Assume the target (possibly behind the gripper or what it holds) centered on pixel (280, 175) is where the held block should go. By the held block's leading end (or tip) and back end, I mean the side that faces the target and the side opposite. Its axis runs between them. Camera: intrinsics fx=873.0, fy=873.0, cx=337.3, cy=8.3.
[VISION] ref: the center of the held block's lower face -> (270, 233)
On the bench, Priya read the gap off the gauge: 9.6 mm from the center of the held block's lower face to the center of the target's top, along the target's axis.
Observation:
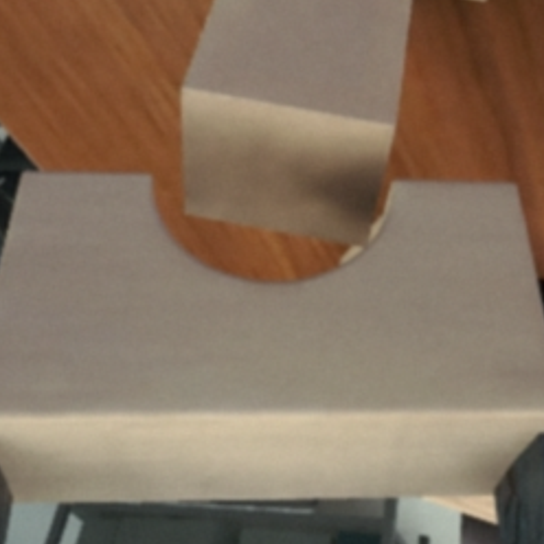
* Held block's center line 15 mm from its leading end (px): (268, 343)
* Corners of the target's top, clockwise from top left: (177, 87), (398, 127), (368, 251), (181, 216)
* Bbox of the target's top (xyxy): [177, 87, 398, 251]
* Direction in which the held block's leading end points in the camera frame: [-0.04, -0.72, 0.69]
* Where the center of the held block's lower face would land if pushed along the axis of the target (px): (284, 176)
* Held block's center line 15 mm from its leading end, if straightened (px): (245, 338)

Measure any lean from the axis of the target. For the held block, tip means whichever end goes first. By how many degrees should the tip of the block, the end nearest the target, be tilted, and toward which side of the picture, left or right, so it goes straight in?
11.2° to the right

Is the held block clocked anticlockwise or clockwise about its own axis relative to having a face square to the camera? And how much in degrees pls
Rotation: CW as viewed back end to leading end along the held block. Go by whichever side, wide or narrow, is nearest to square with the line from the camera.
Clockwise, 2.4 deg

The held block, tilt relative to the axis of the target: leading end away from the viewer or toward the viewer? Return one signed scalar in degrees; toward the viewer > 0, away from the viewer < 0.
+1.9

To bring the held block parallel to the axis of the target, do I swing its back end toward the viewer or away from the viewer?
Toward
